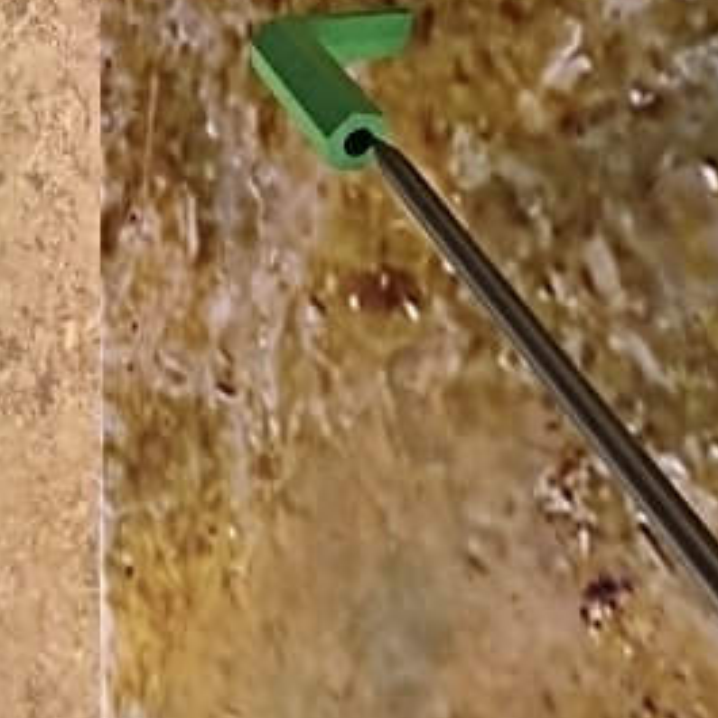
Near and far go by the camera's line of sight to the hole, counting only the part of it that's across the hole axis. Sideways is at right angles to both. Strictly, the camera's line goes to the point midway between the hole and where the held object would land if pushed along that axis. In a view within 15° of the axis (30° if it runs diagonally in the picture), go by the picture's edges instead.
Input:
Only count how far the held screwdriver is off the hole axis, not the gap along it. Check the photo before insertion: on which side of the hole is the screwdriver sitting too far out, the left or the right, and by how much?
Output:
The right, 2.6 mm
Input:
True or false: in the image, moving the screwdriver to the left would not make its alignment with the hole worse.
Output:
True
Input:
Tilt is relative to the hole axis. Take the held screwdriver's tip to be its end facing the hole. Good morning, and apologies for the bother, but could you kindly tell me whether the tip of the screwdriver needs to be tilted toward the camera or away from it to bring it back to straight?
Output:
Away
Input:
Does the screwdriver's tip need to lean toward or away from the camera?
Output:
It needs to lean away from the camera.
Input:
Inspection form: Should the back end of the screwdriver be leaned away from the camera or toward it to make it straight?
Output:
The back end should be leaned 8° toward the camera.
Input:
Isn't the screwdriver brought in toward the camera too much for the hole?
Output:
Yes
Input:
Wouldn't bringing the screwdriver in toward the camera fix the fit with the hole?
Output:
No
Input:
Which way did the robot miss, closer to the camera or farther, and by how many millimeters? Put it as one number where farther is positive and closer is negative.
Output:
-1.5 mm
